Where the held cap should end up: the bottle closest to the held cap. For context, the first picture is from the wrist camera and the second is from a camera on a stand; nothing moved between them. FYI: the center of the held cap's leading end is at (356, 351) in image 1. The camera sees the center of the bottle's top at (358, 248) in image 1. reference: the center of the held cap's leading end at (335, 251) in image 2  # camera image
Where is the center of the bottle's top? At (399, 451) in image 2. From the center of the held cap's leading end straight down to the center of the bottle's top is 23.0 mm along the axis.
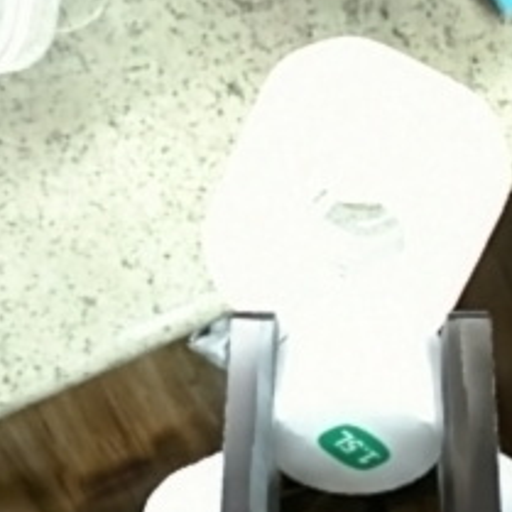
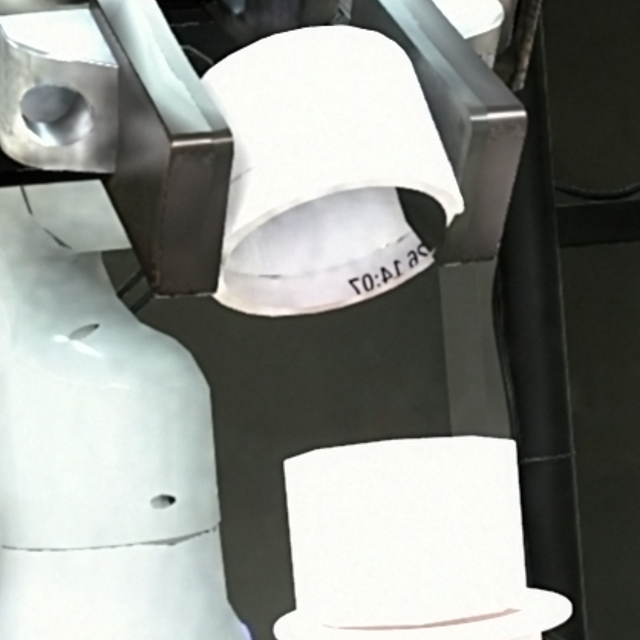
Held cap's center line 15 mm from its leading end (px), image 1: (355, 416)
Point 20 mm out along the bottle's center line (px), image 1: (358, 269)
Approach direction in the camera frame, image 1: [-0.03, -0.22, 0.98]
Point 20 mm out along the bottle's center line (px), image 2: (384, 273)
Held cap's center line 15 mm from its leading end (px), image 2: (304, 145)
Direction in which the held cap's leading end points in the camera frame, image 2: [0.22, 0.90, -0.37]
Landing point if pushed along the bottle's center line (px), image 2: (351, 443)
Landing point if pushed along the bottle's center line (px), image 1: (357, 317)

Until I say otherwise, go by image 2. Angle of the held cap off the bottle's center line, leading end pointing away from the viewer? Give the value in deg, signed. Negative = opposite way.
-27

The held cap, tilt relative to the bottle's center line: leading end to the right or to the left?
Right

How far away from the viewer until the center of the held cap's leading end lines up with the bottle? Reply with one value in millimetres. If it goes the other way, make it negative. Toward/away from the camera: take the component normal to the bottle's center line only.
-14

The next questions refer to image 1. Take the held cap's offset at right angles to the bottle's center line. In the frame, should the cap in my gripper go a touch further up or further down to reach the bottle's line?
up

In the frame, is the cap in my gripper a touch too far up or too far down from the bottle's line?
down

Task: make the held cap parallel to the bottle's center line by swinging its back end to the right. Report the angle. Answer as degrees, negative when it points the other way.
0
